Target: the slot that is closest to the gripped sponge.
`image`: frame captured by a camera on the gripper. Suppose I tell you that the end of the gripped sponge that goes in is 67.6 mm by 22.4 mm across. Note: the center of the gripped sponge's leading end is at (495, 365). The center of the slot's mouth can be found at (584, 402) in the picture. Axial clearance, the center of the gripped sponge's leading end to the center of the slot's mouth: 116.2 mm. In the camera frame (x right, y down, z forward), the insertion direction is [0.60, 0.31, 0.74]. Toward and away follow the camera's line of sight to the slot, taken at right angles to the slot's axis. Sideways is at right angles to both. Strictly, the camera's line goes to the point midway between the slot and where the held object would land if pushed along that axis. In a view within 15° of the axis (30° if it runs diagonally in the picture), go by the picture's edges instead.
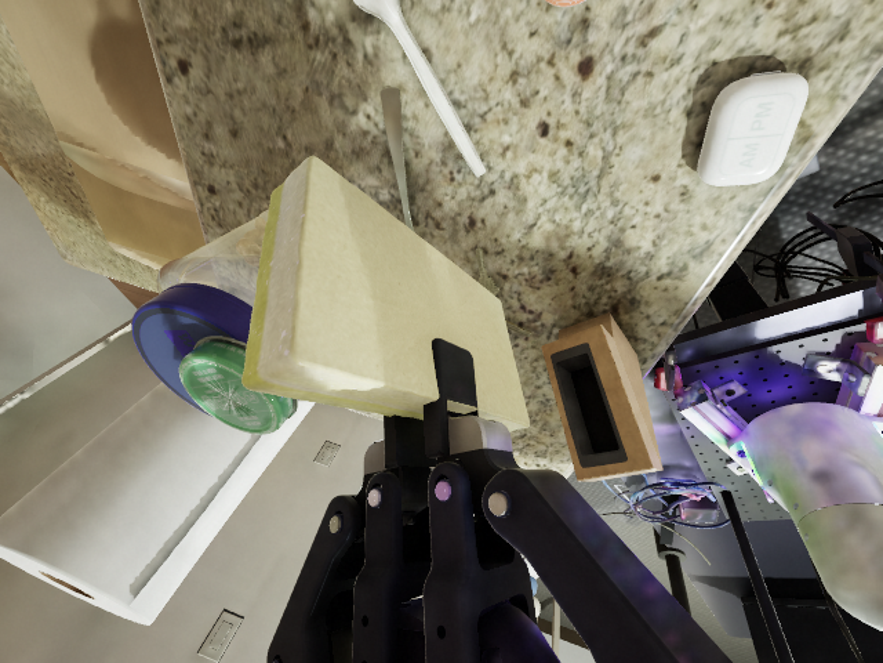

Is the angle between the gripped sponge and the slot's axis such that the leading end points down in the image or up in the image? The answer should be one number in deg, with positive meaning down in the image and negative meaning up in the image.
+0.3
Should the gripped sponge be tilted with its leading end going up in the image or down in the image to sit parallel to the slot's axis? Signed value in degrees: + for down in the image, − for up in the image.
-0.3
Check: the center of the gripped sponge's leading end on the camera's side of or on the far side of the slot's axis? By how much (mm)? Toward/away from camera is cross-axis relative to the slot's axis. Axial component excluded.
7 mm to the far side
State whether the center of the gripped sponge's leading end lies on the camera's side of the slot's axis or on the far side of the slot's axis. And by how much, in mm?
7 mm to the far side
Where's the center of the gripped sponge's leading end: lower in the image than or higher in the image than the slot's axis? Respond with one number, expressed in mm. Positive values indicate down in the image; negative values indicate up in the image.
+4
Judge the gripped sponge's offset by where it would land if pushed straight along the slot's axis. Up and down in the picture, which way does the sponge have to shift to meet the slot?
Up
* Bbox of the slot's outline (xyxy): [555, 352, 619, 456]
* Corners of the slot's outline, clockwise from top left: (555, 362), (587, 352), (619, 449), (581, 456)
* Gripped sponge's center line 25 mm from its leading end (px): (468, 351)
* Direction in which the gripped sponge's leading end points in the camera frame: [0.60, 0.32, 0.73]
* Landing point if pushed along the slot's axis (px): (573, 403)
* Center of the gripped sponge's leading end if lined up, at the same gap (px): (510, 363)
